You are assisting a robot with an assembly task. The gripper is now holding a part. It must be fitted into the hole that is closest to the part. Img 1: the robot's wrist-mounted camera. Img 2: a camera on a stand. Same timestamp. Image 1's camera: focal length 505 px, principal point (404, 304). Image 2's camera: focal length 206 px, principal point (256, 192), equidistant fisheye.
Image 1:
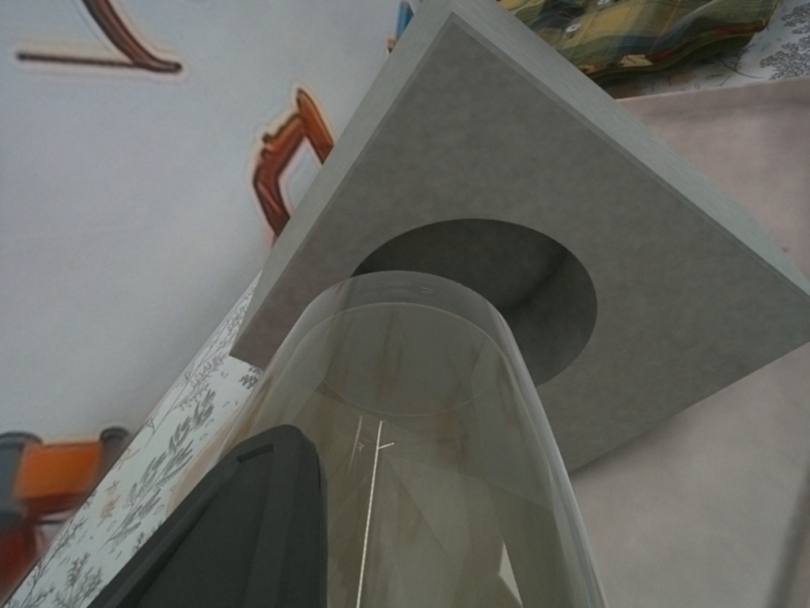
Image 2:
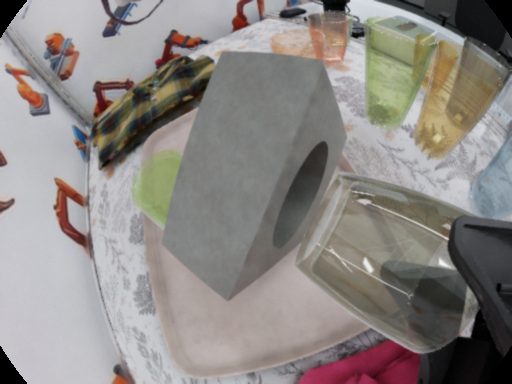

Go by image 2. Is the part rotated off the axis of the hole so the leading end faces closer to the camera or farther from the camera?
Farther

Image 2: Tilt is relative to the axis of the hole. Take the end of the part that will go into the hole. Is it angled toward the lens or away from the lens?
Away from the lens

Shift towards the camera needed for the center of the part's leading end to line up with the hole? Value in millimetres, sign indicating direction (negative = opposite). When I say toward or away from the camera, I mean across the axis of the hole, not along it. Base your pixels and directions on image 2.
-16

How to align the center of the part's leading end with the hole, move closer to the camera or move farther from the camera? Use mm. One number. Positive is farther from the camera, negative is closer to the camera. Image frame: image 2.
16

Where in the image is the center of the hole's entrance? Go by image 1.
(465, 326)

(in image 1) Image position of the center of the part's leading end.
(403, 355)

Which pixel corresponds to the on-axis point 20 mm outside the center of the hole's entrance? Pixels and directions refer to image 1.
(469, 382)

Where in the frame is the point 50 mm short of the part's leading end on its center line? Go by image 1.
(385, 565)

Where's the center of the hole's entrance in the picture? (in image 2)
(304, 197)

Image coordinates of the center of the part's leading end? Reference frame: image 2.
(320, 220)

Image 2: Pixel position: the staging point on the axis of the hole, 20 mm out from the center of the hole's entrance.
(334, 211)

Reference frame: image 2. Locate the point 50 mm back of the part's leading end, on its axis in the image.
(405, 262)

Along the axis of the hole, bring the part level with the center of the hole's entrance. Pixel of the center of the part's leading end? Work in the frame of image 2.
(292, 206)

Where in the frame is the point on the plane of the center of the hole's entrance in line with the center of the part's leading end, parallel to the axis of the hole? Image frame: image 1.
(406, 310)

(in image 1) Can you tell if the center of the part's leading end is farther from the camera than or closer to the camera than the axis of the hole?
Closer
